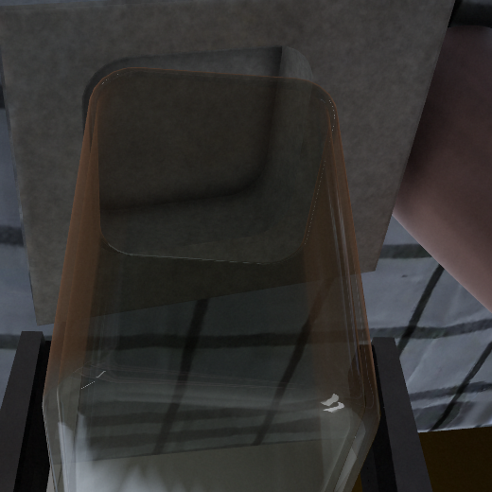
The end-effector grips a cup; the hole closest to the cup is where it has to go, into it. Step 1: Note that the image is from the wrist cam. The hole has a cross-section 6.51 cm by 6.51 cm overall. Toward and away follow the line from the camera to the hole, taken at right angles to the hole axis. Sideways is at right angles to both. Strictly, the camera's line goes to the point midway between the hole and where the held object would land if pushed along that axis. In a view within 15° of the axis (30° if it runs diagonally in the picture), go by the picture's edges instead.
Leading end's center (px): [207, 177]
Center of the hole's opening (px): [197, 157]
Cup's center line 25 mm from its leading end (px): [207, 236]
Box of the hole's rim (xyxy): [79, 42, 320, 259]
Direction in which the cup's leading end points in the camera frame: [0.02, -0.68, 0.74]
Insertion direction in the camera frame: [-0.27, -0.64, 0.72]
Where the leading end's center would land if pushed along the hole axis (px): [195, 154]

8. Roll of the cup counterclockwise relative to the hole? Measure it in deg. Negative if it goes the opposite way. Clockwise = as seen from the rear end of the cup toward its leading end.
0

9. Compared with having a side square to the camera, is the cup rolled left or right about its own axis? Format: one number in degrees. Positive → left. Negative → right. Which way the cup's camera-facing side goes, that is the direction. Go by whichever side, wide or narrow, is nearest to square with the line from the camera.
-4

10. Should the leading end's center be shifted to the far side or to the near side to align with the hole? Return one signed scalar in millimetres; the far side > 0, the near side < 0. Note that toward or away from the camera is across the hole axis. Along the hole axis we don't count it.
1

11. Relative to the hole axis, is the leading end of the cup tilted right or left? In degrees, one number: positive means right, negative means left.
16
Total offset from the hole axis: 1 mm
